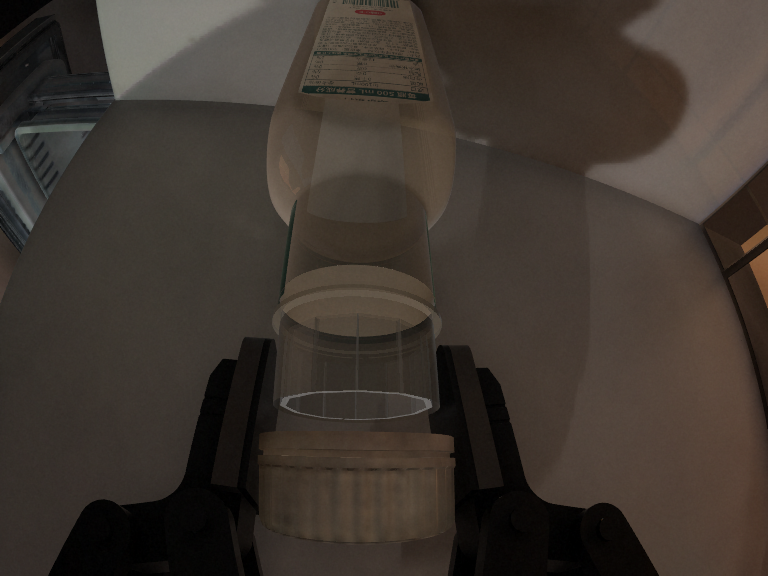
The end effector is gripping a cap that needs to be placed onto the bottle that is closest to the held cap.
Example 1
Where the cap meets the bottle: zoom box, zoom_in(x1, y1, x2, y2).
zoom_in(150, 236, 490, 576)
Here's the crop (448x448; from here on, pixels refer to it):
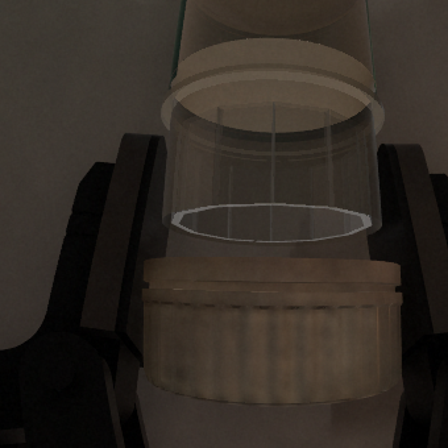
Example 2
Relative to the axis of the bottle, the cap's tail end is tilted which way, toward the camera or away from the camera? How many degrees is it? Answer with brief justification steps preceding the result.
If it were straight, the cap would be seen about 84° from end-on
It's seen about 85° from end-on
Its tail end leans 85 - 84 = 1° away from the camera, so its leading end points toward the camera
Answer: Away, 1°
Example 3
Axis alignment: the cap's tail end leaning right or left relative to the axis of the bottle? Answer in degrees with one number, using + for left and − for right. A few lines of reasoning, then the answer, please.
Leading end at x=272, y=269
10 mm back along its center line: x=272, y=330
If it were straight, that would be at x=272, y=330
The difference has a component of 0.1 px left
At about 6.33 px/mm, that's 0.1 / 6.33 = 0.0 mm
Its tail end leans asin(0.0 / 10) = 0° that way
Answer: 0
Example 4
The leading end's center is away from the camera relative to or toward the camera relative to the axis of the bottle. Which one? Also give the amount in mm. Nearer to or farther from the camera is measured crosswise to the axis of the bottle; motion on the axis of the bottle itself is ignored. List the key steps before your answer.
Leading end at x=272, y=269, bottle at x=271, y=226
Gap along the axis ≈ 8.2 mm
Pushed straight on, it lands at x=272, y=221
Its miss has a component of 5.7 px toward the camera
Scale that way ≈ 1.11 px/mm
Offset = 5.7 / 1.11 = 5.1 mm
Answer: Toward, 5.1 mm
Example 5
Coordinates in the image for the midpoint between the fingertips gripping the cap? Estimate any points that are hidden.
x=270, y=191
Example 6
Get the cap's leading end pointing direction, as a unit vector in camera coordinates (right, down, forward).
[-0.02, -0.88, 0.47]
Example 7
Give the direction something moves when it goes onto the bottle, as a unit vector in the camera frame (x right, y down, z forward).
[-0.02, -0.87, 0.49]
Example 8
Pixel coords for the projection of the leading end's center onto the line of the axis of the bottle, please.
x=271, y=272
